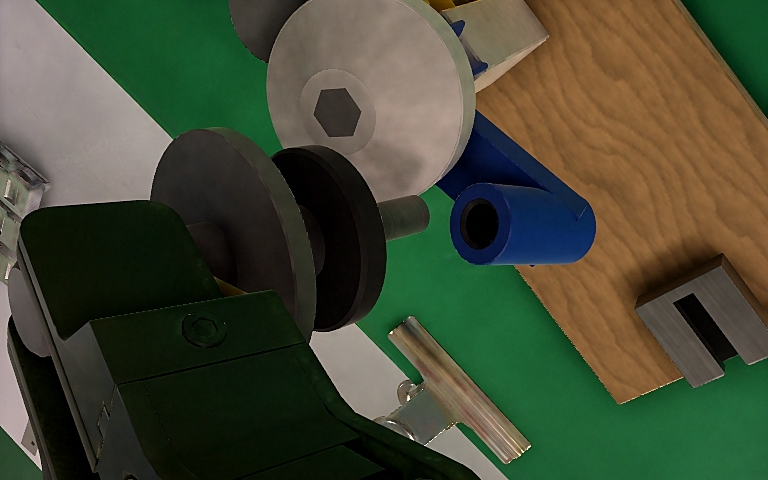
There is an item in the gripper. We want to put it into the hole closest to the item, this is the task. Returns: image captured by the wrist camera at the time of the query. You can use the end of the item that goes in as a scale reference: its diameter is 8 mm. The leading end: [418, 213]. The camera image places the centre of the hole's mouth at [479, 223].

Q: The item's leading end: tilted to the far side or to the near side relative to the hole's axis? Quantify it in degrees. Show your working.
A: If it were straight, the item would be seen about 45° from end-on
It's seen about 45° from end-on
Its back end leans 45 - 45 = 0°
Final answer: 0°
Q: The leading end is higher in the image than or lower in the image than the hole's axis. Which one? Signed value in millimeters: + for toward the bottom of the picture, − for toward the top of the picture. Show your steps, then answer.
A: Leading end at [418, 213], hole at [479, 223]
Gap along the axis ≈ 7.6 mm
Pushed straight in, it lands at [443, 213]
Its miss has a component of 9.1 px toward the top of the picture
Scale that way ≈ 4.76 px/mm
Offset = 9.1 / 4.76 = 1.9 mm
Final answer: -1.9
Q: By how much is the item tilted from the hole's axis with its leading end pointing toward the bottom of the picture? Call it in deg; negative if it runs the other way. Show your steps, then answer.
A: Leading end at [418, 213]
50 mm back along its center line: [208, 264]
If it were straight, that would be at [201, 207]
The difference has a component of 56.9 px toward the bottom of the picture
At about 6.12 px/mm, that's 56.9 / 6.12 = 9.3 mm
Its back end leans asin(9.3 / 50) = 11° that way, so its leading end points toward the top of the picture
Final answer: -11
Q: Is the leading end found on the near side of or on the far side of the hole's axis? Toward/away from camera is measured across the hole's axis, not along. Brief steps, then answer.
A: Leading end at [418, 213], hole at [479, 223]
Gap along the axis ≈ 7.6 mm
Pushed straight in, it lands at [443, 213]
Its miss has a component of 36.2 px to the far side
Scale that way ≈ 3.57 px/mm
Offset = 36.2 / 3.57 = 10.1 mm
Final answer: far side
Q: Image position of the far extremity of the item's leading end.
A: [404, 213]
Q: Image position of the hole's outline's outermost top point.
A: [479, 202]
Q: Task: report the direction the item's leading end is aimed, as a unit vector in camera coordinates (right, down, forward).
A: [0.72, -0.19, 0.67]
